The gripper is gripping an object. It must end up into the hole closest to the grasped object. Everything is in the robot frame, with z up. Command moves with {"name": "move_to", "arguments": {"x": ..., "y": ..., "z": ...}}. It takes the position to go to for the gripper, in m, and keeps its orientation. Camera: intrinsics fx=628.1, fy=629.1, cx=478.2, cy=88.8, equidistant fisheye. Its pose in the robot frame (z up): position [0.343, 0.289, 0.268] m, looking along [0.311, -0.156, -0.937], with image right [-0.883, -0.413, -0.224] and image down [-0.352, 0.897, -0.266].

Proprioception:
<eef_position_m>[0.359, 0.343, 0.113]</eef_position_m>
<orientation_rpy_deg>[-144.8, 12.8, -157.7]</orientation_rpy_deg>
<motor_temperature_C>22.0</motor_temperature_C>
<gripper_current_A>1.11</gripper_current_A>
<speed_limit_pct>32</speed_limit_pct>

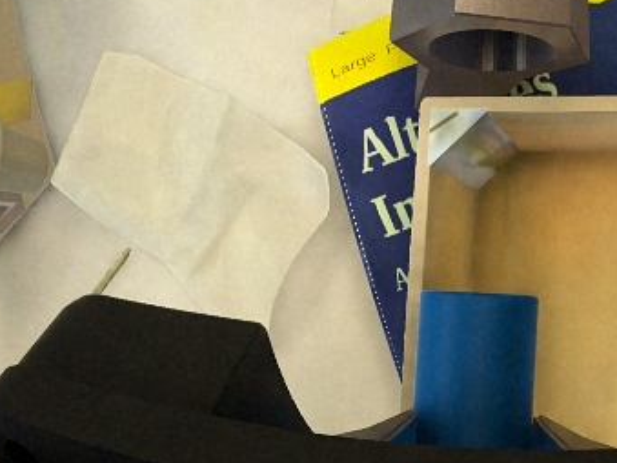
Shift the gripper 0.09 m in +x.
{"name": "move_to", "arguments": {"x": 0.449, "y": 0.343, "z": 0.113}}
